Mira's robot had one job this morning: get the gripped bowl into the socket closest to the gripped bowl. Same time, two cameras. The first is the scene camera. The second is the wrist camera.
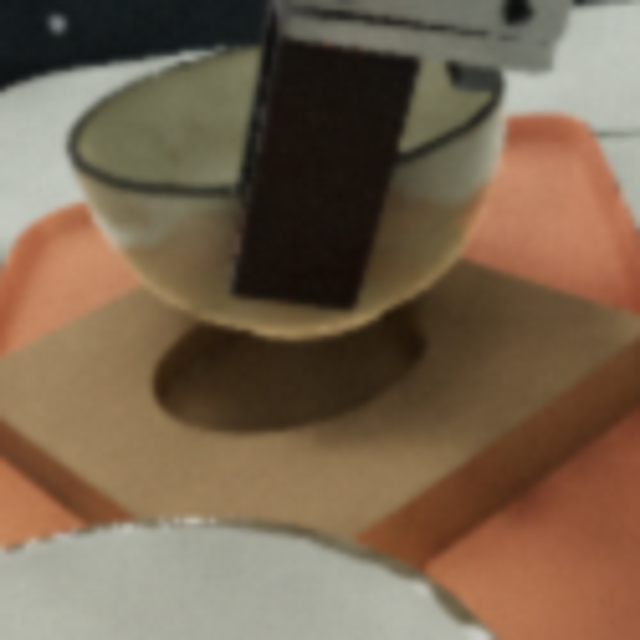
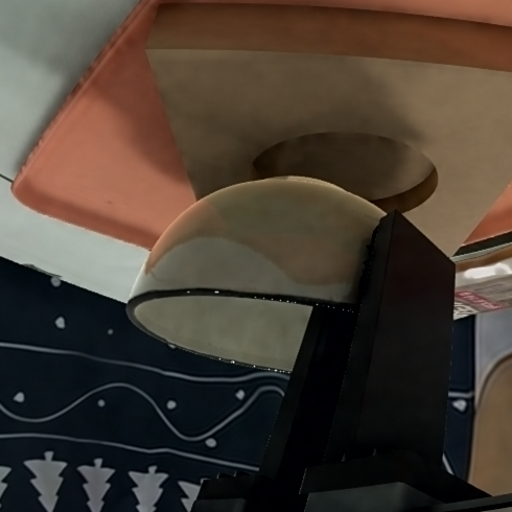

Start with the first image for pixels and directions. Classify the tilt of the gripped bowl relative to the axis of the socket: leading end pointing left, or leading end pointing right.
Left
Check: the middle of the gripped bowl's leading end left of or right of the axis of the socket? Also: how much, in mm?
Right, 10.2 mm
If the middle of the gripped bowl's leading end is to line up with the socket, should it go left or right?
Left
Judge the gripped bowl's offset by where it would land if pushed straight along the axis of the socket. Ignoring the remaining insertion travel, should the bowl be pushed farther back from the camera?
No.
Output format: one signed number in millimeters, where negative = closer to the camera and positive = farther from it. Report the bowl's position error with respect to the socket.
13.7
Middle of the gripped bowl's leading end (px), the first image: [314, 297]
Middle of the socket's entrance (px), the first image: [289, 353]
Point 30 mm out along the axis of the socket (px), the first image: [264, 254]
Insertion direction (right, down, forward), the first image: [0.31, 0.87, 0.38]
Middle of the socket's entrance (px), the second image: [342, 184]
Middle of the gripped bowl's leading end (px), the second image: [301, 205]
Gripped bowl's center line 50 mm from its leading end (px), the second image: [285, 325]
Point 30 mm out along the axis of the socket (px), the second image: [341, 255]
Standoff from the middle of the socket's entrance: 7.4 mm
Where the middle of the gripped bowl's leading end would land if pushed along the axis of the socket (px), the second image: [302, 188]
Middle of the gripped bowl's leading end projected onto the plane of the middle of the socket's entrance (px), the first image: [319, 320]
